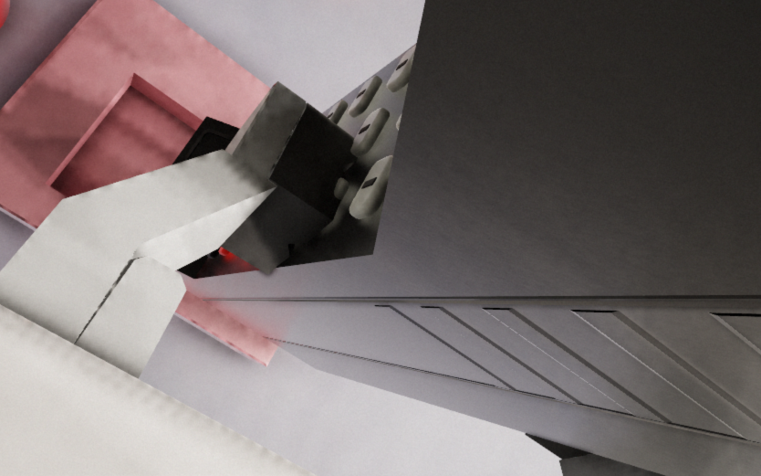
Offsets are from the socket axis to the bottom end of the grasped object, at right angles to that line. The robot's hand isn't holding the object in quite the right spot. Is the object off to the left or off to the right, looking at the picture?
It's off to the right.
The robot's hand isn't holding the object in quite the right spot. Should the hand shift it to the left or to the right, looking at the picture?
It should shift it to the left.
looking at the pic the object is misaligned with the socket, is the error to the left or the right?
to the right
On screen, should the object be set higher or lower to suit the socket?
higher
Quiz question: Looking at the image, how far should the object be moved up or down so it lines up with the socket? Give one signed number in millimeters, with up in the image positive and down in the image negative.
+18 mm
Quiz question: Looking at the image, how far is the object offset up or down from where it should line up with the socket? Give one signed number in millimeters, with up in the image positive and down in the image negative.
-18 mm
